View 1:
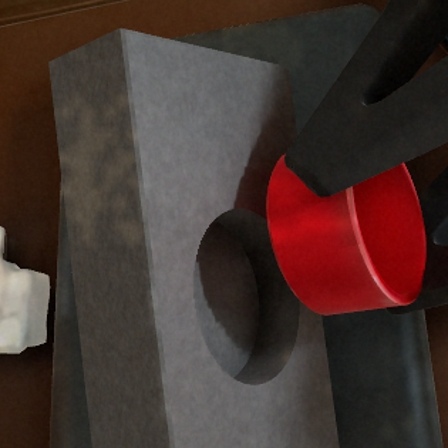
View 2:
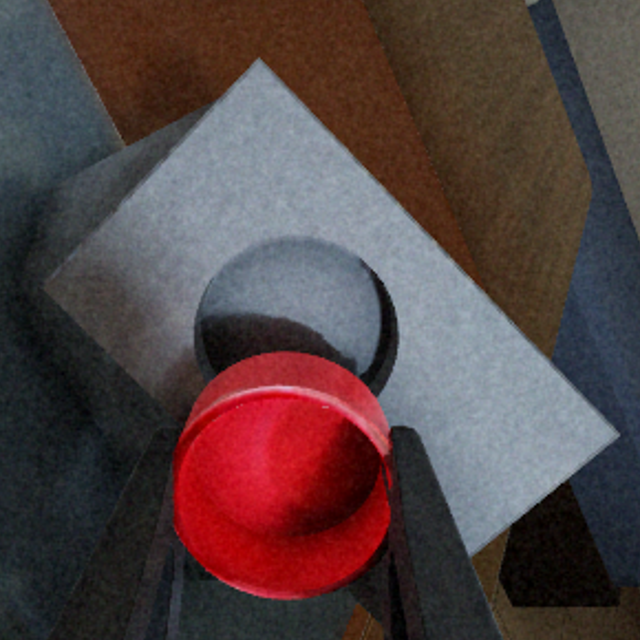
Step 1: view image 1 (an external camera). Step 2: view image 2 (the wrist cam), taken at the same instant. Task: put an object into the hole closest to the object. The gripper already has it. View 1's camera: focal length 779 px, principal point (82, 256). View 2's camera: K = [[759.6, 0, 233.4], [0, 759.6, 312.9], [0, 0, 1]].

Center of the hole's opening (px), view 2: (295, 338)
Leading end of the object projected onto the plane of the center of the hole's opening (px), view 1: (278, 238)
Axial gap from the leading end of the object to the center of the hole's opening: 6.3 mm
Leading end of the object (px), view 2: (286, 446)
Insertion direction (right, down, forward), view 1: [-0.67, 0.13, 0.73]
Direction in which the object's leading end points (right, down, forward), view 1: [-0.72, 0.19, 0.67]
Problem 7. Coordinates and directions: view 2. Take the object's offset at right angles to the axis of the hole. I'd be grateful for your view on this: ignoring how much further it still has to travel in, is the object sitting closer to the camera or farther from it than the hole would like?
farther
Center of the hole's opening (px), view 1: (250, 295)
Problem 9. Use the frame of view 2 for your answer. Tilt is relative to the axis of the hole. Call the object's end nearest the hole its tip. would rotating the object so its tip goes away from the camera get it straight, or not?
yes
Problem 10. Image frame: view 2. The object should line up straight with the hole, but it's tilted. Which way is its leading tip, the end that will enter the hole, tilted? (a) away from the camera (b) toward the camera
b
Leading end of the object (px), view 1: (308, 233)
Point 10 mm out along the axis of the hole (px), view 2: (294, 353)
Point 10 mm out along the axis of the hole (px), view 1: (299, 290)
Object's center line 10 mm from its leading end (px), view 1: (360, 221)
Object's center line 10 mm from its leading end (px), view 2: (284, 478)
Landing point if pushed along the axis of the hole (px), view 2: (287, 432)
